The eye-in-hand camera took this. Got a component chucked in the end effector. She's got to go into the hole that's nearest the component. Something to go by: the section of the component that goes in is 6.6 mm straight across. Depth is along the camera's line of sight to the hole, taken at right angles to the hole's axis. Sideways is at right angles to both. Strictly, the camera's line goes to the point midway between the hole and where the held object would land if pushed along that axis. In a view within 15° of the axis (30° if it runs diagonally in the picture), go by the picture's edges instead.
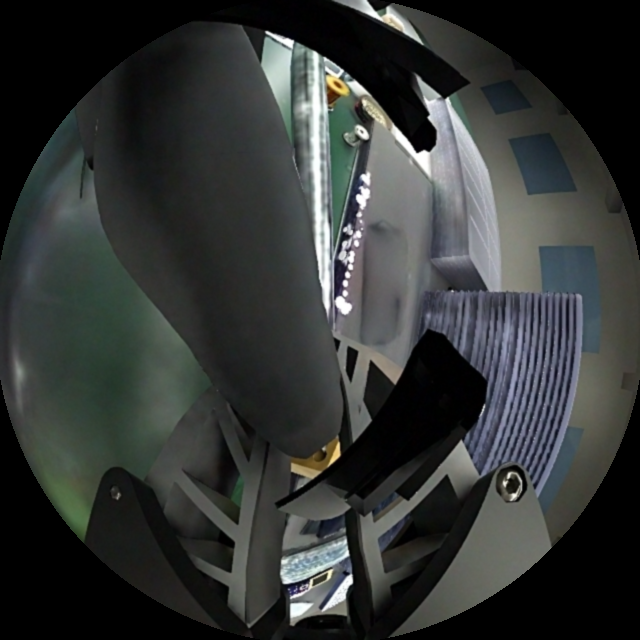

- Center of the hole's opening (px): [319, 455]
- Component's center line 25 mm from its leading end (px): [322, 424]
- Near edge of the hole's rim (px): [324, 459]
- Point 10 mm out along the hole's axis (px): [310, 447]
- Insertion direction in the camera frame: [0.47, 0.79, 0.40]
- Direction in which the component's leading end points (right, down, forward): [0.04, 0.90, 0.43]
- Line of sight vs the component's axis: 31 degrees
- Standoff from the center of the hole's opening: 0.3 cm
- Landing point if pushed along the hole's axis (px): [326, 453]
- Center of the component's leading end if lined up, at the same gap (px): [317, 453]

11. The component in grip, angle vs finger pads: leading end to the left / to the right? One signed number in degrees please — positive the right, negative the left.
0

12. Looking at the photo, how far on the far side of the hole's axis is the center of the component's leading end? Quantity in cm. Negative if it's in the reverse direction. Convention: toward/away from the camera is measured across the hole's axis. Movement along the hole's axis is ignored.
-0.3
